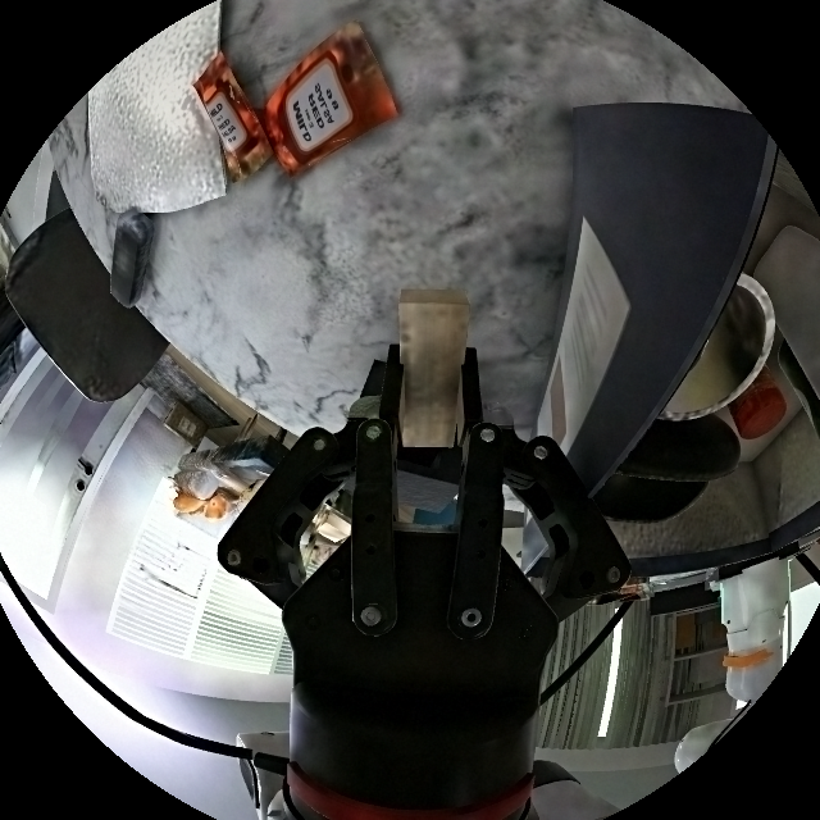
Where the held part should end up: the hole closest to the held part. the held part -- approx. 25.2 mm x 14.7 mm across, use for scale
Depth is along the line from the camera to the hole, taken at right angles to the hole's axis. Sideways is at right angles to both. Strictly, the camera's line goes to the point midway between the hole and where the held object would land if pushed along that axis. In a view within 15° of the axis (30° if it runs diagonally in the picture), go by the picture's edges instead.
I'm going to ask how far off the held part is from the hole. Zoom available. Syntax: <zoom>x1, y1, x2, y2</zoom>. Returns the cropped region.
<zoom>290, 220, 580, 510</zoom>
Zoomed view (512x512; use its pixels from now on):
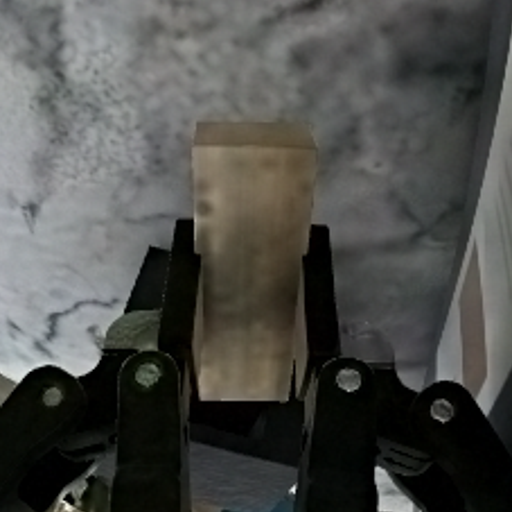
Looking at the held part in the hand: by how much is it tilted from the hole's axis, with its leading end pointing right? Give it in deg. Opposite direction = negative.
15
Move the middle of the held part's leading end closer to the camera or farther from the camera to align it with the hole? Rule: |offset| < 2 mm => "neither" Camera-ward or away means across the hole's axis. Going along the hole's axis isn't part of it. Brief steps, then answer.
Leading end at [243, 382], hole at [226, 407]
Gap along the axis ≈ 27.7 mm
Pushed straight in, it lands at [224, 424]
Its miss has a component of 15.7 px closer to the camera
Scale that way ≈ 2.59 px/mm
Offset = 15.7 / 2.59 = 6.1 mm
Answer: Farther
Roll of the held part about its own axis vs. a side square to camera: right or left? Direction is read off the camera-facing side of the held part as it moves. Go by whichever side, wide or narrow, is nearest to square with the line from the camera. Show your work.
Across its leading end, its midline runs from [200, 382] to [286, 383]
Square to the camera, that would run from [200, 380] to [286, 384]
So it's rolled about 3° right
Answer: Right
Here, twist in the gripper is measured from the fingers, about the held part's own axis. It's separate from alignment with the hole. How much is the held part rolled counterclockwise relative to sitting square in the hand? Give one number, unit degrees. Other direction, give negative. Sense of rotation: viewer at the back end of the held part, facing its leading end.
2
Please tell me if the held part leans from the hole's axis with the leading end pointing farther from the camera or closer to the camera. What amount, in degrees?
8 degrees closer
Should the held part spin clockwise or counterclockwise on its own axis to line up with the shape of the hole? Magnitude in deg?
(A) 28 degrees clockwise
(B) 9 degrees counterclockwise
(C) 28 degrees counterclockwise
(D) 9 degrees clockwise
D
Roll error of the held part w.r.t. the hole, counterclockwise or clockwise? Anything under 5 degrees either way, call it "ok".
Counterclockwise
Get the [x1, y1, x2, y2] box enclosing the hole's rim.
[180, 375, 269, 440]
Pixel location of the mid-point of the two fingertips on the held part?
[250, 246]
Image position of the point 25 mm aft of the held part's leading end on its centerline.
[247, 316]
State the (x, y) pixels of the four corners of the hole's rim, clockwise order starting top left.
[191, 375], [269, 396], [262, 440], [180, 419]
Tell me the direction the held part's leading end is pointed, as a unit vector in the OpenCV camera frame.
[0.01, 0.74, 0.67]
